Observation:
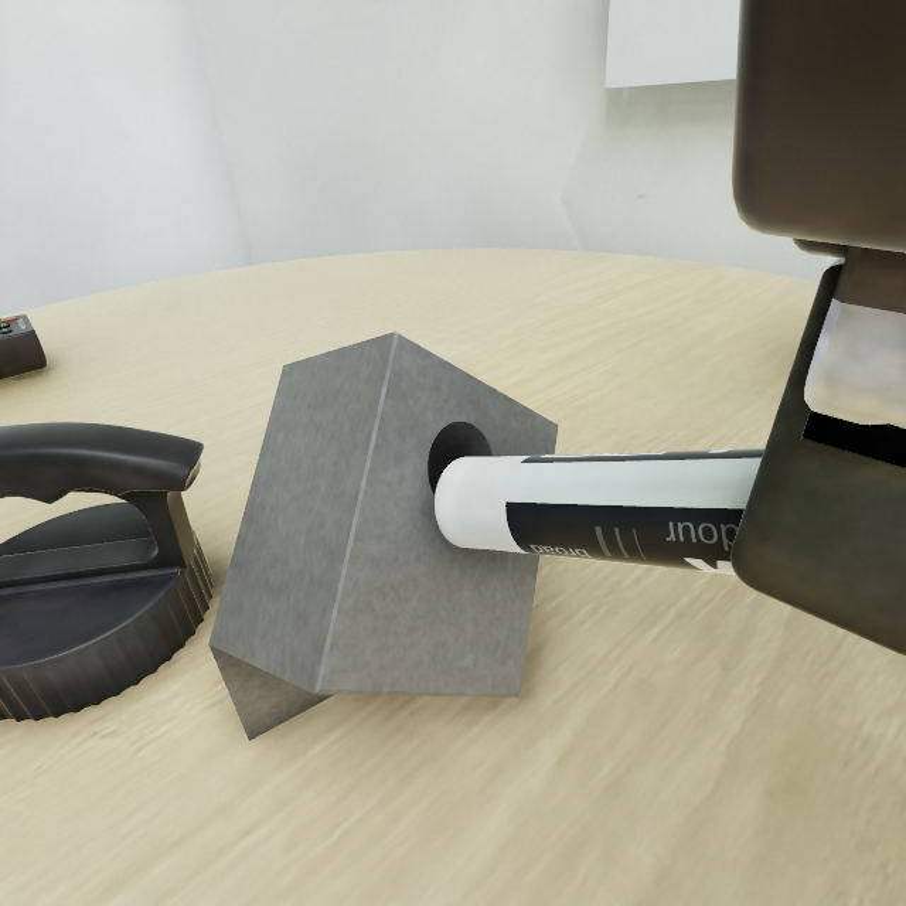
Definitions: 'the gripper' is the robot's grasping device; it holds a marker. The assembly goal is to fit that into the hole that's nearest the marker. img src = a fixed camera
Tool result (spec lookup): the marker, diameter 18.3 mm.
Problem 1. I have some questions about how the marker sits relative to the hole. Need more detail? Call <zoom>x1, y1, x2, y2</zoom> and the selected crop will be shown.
<zoom>340, 260, 850, 770</zoom>
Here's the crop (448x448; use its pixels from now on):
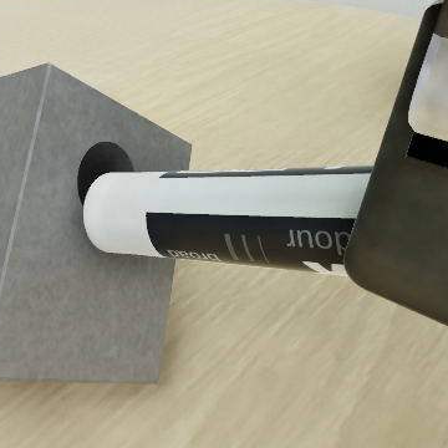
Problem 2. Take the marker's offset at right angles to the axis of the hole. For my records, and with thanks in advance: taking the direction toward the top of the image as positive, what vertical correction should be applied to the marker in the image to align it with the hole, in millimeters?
+7 mm
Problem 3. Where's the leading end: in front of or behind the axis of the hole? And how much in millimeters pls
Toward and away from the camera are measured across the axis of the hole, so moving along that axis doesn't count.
0 mm
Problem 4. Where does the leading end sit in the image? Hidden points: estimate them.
[111, 212]
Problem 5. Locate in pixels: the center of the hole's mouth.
[108, 183]
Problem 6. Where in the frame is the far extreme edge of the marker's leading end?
[137, 211]
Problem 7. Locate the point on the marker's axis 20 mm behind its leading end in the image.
[182, 214]
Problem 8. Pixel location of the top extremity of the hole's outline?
[108, 141]
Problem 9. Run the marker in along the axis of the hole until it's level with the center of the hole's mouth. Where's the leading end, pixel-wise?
[107, 212]
